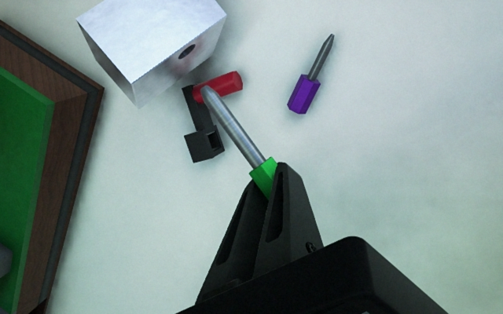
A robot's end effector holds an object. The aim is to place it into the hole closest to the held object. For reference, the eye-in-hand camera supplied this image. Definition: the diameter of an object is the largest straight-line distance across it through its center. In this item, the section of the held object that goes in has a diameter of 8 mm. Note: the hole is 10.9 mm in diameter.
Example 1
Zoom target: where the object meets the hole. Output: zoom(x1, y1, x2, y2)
zoom(140, 10, 270, 140)
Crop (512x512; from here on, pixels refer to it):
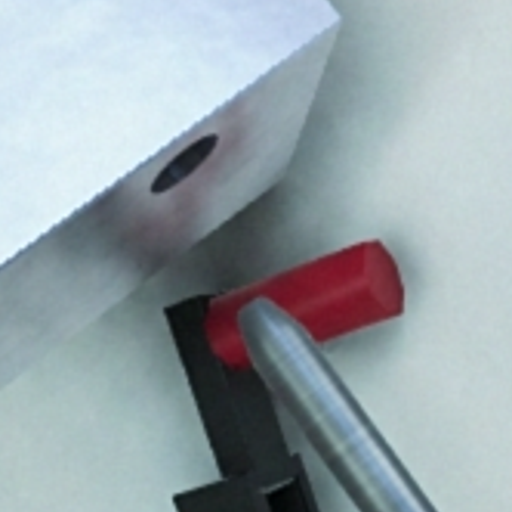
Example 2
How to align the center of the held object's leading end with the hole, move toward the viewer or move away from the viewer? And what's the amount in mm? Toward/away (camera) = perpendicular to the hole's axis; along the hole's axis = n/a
1.0 mm away
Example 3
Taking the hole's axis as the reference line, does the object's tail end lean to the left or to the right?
Left
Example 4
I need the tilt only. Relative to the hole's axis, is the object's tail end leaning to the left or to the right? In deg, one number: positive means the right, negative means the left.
-4
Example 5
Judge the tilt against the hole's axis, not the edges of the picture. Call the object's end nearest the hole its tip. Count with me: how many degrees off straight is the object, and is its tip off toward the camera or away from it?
5 degrees, away from the camera.
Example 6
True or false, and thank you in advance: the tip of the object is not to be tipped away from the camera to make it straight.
True
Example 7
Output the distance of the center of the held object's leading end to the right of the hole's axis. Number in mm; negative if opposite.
-5.0
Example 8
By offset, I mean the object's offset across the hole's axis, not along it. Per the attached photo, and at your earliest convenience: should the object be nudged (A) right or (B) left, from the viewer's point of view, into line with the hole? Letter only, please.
A
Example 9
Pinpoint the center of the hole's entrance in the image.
(184, 164)
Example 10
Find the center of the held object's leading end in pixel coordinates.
(250, 306)
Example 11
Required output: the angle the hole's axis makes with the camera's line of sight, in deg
76
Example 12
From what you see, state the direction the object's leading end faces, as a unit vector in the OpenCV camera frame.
[-0.59, -0.81, 0.00]
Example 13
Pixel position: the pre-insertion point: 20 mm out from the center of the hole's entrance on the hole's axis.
(288, 290)
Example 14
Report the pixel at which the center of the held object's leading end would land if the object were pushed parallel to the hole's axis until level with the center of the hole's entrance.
(152, 188)
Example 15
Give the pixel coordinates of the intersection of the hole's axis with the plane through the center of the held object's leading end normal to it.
(281, 281)
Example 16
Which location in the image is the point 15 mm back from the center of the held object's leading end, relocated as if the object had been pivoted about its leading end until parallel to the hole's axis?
(327, 399)
